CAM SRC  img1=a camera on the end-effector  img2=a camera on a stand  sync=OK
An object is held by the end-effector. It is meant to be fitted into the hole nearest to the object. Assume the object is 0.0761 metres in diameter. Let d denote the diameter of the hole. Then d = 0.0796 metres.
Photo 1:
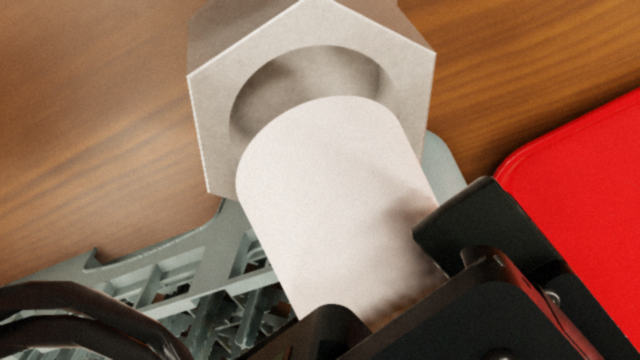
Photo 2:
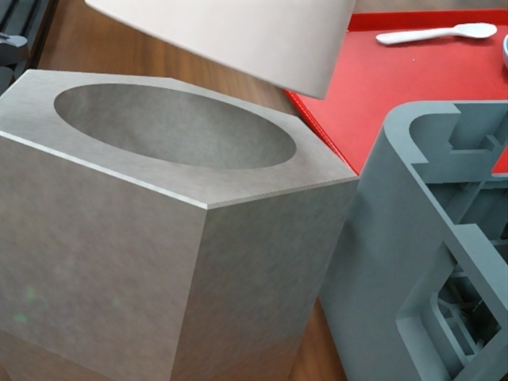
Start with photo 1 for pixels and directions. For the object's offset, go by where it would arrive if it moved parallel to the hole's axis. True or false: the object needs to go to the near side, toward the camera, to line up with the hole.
True

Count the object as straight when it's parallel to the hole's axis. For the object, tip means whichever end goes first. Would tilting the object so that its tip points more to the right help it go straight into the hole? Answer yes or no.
yes

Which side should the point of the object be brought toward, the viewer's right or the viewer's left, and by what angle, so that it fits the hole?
The viewer's right, 6°

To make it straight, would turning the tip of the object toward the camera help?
No

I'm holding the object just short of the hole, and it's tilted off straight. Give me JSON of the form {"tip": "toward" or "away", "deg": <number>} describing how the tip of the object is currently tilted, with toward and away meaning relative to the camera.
{"tip": "toward", "deg": 8}

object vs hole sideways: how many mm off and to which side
3 mm, left

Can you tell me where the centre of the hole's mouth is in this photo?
(316, 127)

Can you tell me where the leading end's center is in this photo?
(322, 168)

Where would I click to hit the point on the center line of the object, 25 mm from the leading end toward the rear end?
(342, 209)

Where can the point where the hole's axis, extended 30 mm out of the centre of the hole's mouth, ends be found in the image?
(329, 165)

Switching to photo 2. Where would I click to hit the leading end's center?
(211, 53)

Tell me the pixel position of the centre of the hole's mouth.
(182, 119)

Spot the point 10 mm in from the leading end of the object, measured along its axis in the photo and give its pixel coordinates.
(222, 21)

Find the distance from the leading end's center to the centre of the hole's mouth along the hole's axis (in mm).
24

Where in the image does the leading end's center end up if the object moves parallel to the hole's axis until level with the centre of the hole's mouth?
(197, 125)

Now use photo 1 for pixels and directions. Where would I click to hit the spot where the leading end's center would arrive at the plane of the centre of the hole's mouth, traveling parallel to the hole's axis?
(313, 138)

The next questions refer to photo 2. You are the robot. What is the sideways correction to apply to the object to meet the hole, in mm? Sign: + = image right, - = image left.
-5 mm

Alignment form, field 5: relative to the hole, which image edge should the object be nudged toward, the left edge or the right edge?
Left edge
